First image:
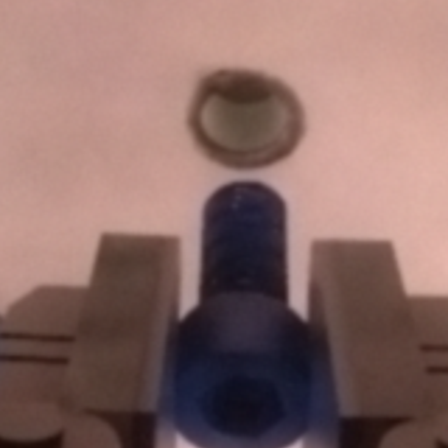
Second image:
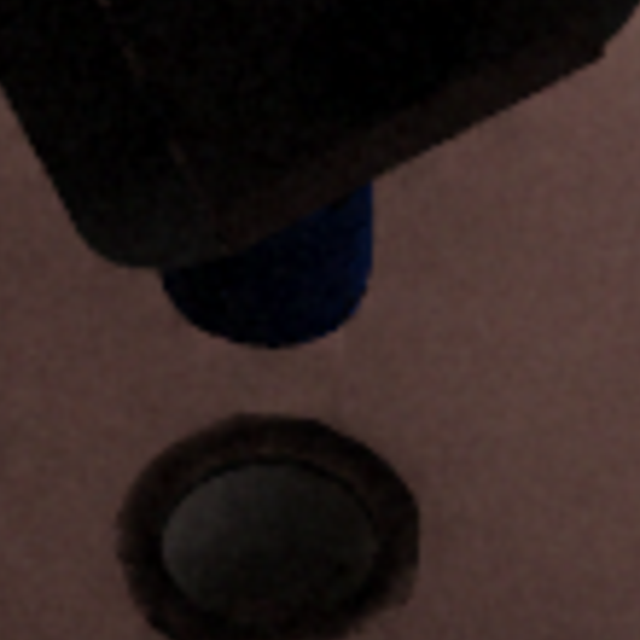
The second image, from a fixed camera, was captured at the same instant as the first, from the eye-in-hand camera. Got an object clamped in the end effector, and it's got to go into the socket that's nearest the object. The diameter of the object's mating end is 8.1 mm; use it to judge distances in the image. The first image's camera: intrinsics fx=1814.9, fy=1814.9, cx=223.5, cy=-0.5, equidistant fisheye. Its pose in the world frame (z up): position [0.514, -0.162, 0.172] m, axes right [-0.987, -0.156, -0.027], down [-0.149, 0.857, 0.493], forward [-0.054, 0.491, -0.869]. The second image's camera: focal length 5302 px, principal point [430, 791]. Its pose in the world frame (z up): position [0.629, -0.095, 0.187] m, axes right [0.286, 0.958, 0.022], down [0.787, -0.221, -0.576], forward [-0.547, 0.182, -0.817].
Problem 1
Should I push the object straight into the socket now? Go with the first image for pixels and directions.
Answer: Yes. It's lined up and straight, so push it straight in.

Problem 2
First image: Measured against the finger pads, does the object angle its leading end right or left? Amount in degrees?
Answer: 0 degrees
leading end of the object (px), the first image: [244, 211]
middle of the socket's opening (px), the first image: [243, 120]
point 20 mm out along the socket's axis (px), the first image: [239, 236]
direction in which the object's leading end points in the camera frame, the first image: [0.02, -0.49, 0.87]
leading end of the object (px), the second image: [266, 276]
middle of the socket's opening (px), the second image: [269, 538]
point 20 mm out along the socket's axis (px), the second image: [267, 214]
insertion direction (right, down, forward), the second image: [-0.02, 0.58, 0.82]
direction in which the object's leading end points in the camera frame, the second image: [-0.02, 0.58, 0.81]
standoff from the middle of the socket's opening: 16 mm
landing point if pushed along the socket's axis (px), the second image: [267, 530]
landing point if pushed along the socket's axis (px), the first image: [247, 121]
